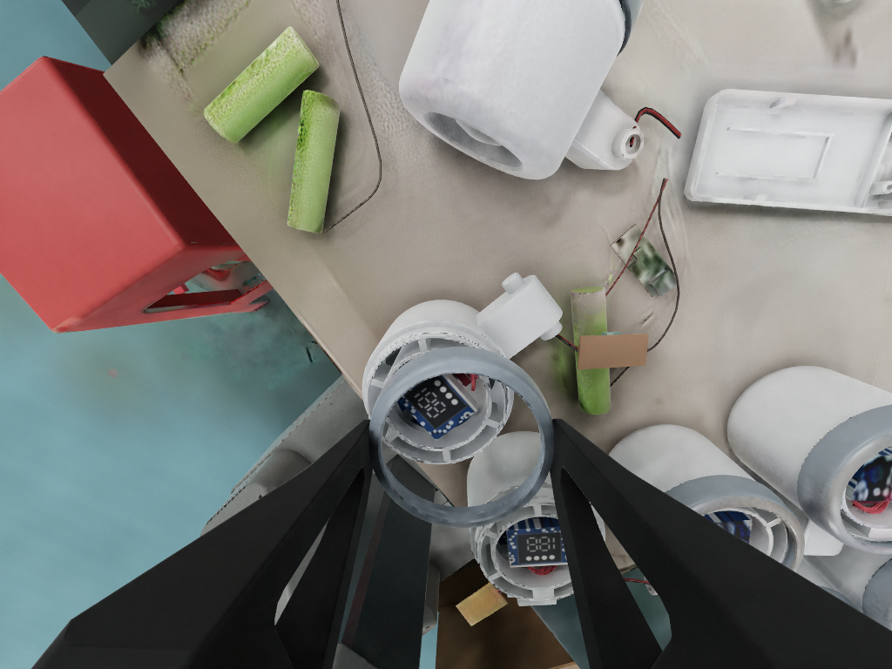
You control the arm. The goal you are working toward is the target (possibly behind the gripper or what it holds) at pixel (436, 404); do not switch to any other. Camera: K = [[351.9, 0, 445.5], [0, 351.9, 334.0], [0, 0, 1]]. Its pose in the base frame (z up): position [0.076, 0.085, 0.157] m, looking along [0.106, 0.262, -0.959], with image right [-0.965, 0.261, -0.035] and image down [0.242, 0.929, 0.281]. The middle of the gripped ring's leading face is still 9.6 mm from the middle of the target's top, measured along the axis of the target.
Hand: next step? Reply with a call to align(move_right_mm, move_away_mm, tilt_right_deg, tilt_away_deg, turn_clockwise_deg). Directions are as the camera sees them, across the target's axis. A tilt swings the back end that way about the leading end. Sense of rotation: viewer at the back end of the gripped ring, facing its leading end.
align(-9.0, -5.0, 0, 4, 0)

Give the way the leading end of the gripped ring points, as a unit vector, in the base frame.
[0.02, 0.07, -1.00]

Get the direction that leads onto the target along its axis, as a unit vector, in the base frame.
[0.00, 0.00, -1.00]

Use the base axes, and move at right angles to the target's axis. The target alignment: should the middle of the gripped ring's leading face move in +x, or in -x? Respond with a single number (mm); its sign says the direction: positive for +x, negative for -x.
7

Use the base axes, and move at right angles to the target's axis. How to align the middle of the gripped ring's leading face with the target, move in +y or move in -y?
-y

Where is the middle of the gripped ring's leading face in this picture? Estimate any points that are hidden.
(460, 432)

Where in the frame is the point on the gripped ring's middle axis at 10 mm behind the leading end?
(460, 448)

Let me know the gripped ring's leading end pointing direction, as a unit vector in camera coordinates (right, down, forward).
[0.03, -0.21, 0.98]

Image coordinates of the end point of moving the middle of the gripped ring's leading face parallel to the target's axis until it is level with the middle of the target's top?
(460, 418)

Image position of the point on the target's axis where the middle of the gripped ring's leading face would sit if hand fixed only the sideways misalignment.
(434, 417)

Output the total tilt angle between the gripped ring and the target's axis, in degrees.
4°
